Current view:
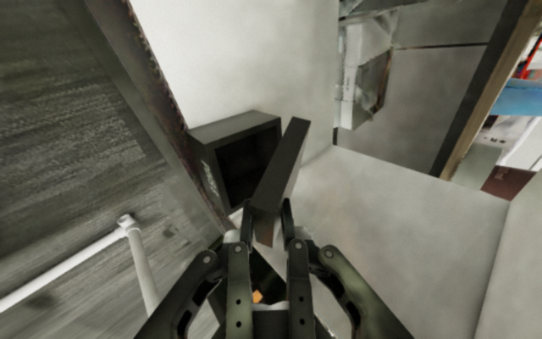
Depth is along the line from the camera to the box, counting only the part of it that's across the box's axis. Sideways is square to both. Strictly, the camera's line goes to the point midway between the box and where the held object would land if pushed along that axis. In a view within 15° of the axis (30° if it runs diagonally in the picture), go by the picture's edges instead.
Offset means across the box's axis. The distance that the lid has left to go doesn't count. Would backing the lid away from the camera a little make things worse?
No
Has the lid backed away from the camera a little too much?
No
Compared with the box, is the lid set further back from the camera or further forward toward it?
Further forward
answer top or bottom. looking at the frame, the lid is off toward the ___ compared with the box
bottom
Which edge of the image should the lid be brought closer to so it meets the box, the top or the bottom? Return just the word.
top
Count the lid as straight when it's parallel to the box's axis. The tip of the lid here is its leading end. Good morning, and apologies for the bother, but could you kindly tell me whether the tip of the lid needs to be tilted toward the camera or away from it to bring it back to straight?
Away
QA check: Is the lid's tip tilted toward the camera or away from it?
The tip is tilted 29° toward the camera.
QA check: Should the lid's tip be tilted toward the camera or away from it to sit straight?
The tip should be tilted 29° away from the camera.
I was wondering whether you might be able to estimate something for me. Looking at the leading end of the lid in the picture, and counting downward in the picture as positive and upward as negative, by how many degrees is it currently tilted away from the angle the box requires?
+14°
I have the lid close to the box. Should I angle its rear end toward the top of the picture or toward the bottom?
Bottom
